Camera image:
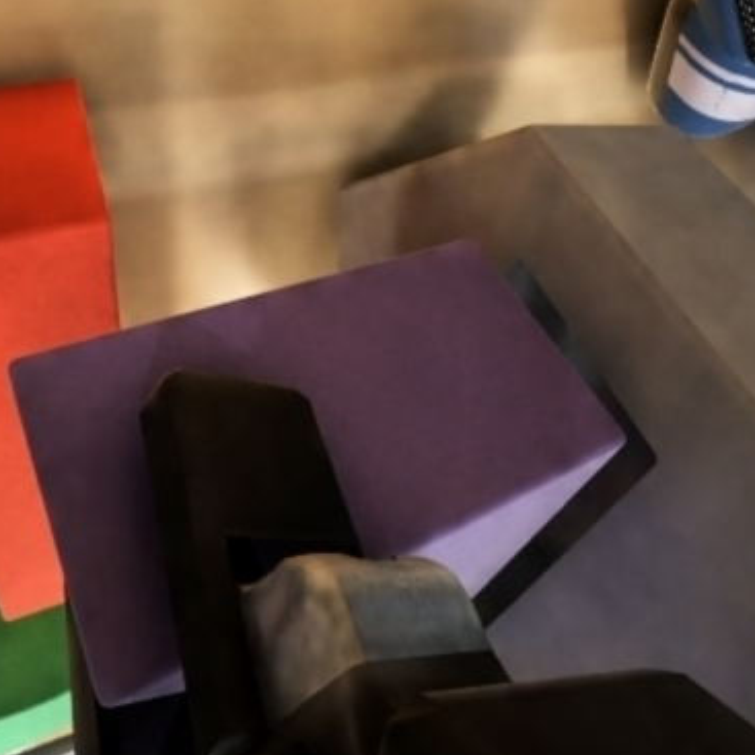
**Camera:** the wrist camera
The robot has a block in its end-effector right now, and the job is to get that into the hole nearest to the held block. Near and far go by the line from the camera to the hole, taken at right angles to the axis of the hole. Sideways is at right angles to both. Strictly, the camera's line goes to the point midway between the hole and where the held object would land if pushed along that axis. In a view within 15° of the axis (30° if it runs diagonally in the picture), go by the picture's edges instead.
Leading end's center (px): (457, 448)
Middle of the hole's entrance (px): (484, 469)
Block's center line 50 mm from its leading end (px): (201, 559)
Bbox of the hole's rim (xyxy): [376, 254, 660, 661]
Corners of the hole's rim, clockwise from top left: (518, 254), (660, 460), (454, 661), (376, 475)
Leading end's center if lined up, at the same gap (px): (451, 477)

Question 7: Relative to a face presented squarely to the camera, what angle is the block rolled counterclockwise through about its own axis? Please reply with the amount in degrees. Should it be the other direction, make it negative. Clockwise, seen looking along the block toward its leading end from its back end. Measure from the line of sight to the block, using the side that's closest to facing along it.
17

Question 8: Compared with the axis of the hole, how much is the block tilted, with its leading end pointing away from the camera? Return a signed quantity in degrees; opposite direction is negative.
0

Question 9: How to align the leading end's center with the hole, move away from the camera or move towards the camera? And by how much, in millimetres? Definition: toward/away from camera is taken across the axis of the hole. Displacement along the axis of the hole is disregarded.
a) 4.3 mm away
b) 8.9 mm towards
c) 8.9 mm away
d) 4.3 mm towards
a

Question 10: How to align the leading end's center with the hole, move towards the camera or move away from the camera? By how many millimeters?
Away, 4.3 mm

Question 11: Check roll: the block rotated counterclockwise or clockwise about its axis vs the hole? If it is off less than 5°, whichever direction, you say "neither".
neither

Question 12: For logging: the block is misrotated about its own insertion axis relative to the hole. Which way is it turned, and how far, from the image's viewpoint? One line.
clockwise 2 degrees

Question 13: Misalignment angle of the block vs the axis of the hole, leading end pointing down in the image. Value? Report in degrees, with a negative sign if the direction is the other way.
-9

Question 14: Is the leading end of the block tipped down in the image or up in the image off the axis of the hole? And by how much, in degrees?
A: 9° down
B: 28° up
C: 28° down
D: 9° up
D
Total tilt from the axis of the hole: 9°
